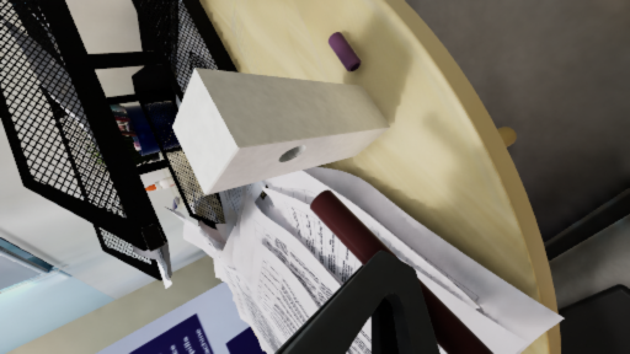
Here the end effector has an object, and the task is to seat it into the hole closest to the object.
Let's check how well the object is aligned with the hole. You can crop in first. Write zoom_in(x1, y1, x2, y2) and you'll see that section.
zoom_in(240, 120, 450, 330)
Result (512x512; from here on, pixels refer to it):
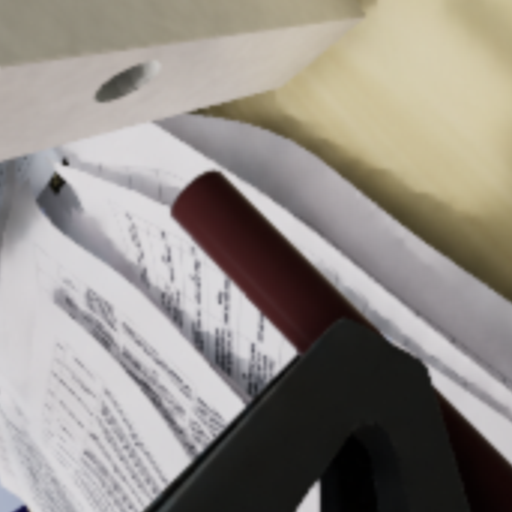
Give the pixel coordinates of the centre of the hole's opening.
(127, 82)
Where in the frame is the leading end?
(189, 187)
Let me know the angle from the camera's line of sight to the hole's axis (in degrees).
71°
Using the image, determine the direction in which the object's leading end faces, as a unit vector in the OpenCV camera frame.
[-0.68, -0.68, 0.27]
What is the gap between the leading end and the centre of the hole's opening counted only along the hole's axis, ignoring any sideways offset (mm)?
24.1 mm
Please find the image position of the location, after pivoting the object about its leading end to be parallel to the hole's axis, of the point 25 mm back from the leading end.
(267, 320)
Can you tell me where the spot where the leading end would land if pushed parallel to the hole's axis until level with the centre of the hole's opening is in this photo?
(121, 71)
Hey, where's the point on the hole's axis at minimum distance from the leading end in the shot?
(192, 192)
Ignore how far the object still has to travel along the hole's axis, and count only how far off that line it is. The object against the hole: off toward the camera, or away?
toward the camera
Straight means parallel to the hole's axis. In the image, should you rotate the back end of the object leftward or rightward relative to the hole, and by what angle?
Leftward, 13°
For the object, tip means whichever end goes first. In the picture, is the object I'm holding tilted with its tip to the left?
Yes
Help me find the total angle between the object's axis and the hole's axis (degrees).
14°
